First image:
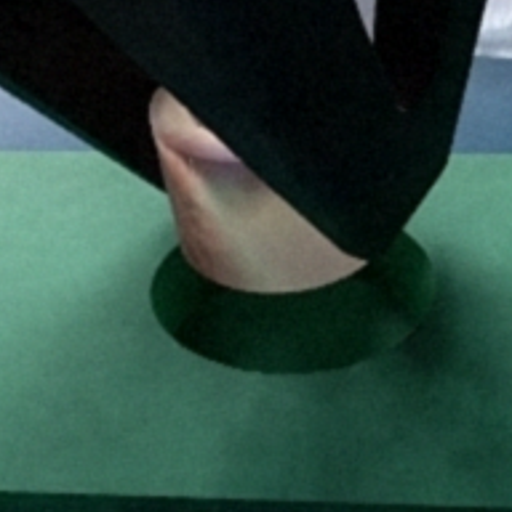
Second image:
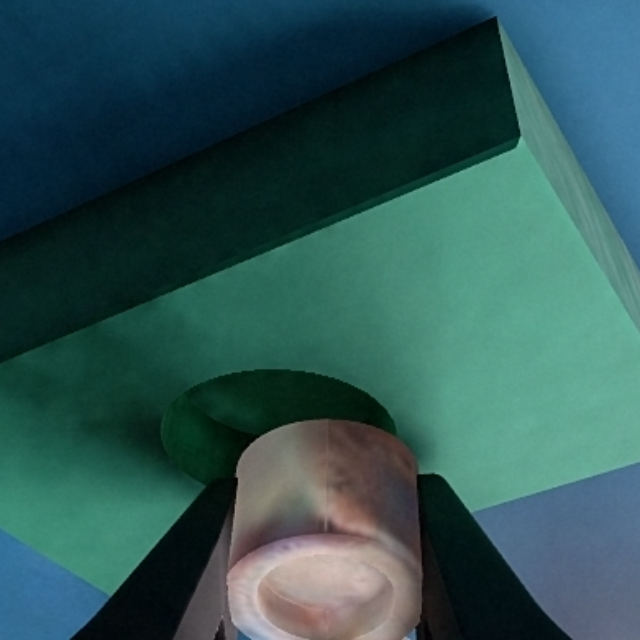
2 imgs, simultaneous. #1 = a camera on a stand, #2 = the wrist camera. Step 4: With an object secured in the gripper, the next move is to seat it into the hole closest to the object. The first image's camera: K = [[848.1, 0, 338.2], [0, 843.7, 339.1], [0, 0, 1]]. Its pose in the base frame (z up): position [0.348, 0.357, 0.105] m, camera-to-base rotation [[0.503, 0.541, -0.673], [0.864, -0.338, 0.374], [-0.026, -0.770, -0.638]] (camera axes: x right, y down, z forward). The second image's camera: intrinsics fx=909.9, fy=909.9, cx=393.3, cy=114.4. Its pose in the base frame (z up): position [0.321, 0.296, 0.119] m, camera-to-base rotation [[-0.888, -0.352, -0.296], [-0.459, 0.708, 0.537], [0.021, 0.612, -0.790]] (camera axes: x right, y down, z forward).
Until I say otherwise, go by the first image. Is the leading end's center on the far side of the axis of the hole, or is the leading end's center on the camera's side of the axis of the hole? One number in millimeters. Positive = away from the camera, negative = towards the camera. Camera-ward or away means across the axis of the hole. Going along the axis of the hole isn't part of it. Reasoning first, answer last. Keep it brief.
The first image: leading end at (284, 224), hole at (295, 278)
The second image: leading end at (328, 478), hole at (279, 441)
Let g be the gap along the axis, d the offset away from the first image's camera, and s the offset to the right in the first image
s ≈ -0.6 mm
In the first image it looks 5.6 mm out along the axis: 0.82 g + 0.58 d = 5.6
In the second image it looks 6.2 mm across the axis (right is positive): 0.7 d - 0.71 s = 6.2
Solving: g = 1.0 mm, d = 8.2 mm
=> 8.2

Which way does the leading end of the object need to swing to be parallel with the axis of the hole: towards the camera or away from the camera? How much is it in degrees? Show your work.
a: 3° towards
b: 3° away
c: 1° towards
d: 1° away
If it were straight, the object would be seen about 58° from end-on
It's seen about 55° from end-on
Its rear end leans 58 - 55 = 3° towards the camera, so its leading end points away from the camera
=> a

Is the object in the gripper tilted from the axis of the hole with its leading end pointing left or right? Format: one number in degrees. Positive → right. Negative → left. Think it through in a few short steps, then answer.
Leading end at (284, 224)
10 mm back along its center line: (271, 138)
If it were straight, that would be at (277, 134)
The difference has a component of 6.7 px left
At about 10.6 px/mm, that's 6.7 / 10.6 = 0.6 mm
Its rear end leans asin(0.6 / 10) = 3° that way, so its leading end points right
=> 3
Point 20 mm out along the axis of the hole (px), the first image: (281, 77)
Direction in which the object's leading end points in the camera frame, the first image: [0.08, 0.72, 0.69]
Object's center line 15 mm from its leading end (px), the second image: (324, 601)
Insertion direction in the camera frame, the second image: [-0.02, -0.61, 0.79]
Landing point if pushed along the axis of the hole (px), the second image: (328, 469)
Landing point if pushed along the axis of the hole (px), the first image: (285, 233)
